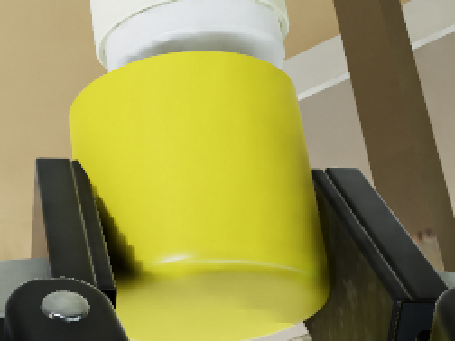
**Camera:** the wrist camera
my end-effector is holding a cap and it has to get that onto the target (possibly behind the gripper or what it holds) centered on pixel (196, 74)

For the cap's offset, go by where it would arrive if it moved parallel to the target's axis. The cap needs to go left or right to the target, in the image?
Right
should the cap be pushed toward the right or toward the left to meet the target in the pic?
toward the right
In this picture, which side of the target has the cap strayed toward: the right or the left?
It has strayed toward the left.
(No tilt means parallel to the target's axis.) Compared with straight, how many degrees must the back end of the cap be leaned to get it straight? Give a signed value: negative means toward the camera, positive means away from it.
+4°
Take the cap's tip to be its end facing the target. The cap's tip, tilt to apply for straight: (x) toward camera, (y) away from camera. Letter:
x
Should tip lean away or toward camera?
toward
